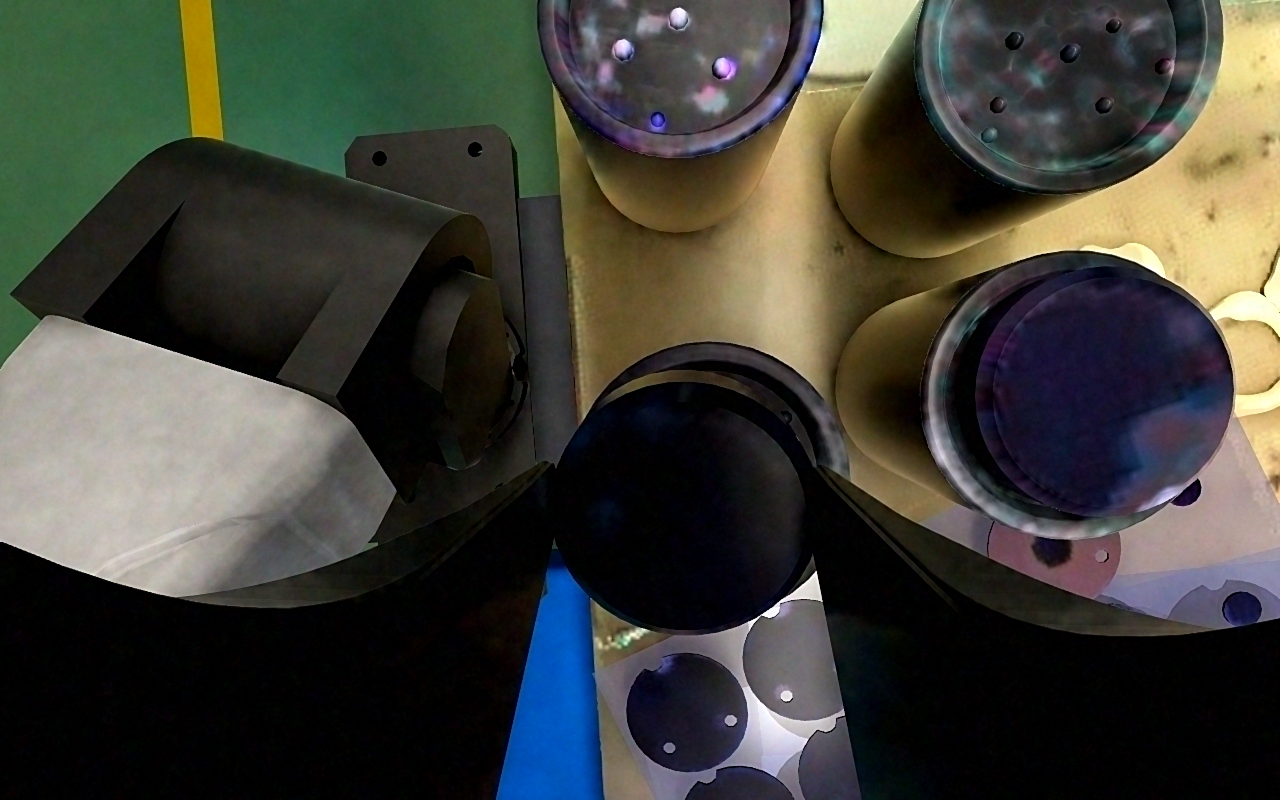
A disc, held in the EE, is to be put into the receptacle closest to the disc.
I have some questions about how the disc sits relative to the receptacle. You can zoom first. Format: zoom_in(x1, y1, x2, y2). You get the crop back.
zoom_in(420, 230, 910, 720)
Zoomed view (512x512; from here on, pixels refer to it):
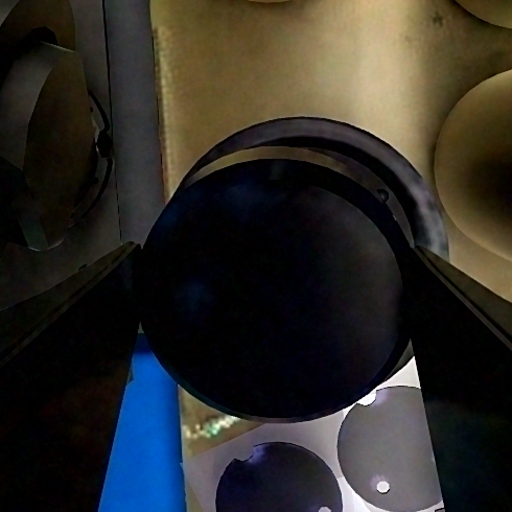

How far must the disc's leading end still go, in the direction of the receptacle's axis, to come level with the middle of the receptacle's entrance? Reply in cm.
Unclear when looking along the axis: roughly 0.40 to 2.20 cm. A side view would settle it.
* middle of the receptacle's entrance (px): (301, 263)

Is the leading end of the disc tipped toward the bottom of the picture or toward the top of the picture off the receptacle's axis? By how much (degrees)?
up, 10°

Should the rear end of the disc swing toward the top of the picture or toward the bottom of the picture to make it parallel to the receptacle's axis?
up
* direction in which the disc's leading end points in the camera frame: [0.07, -0.22, 0.97]
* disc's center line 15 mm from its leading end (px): (275, 298)
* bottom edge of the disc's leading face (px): (275, 389)
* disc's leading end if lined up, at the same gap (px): (304, 273)

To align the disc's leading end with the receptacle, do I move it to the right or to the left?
right

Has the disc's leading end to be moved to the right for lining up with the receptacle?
yes

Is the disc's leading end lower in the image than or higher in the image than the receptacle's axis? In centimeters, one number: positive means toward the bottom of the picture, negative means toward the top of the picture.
0.00

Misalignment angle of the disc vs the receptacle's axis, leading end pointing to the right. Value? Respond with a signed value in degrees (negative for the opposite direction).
1
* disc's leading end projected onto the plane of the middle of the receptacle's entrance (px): (275, 262)
